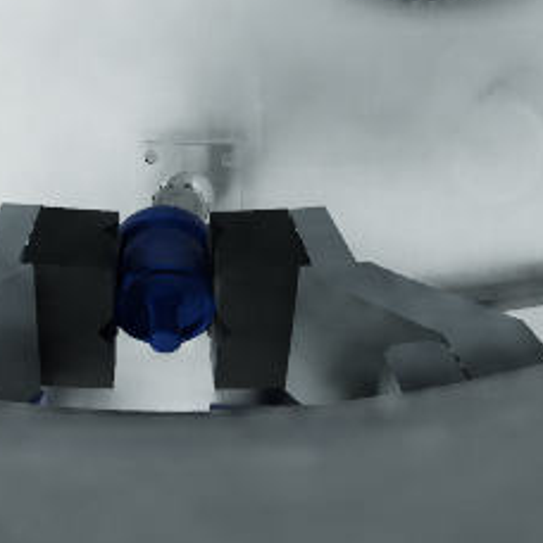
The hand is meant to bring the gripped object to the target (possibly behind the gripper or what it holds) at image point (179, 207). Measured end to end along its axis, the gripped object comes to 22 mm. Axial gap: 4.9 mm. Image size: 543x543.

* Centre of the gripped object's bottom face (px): (163, 246)
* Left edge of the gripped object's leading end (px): (112, 247)
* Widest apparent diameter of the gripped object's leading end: 102 px
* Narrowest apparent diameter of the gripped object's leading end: 82 px
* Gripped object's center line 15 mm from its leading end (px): (164, 309)
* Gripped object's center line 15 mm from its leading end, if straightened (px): (147, 270)
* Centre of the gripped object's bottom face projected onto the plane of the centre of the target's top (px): (167, 240)

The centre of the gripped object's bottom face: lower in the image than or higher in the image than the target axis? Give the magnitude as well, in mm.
4.9 mm lower

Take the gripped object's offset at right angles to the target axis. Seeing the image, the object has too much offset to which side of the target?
The left

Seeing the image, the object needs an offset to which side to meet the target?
The right

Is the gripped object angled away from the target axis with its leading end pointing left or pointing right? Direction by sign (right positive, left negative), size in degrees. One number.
-7

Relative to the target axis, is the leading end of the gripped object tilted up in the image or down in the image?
Up

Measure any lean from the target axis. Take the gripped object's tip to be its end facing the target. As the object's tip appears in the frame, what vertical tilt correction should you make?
Tip tilted down
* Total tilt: 21 deg
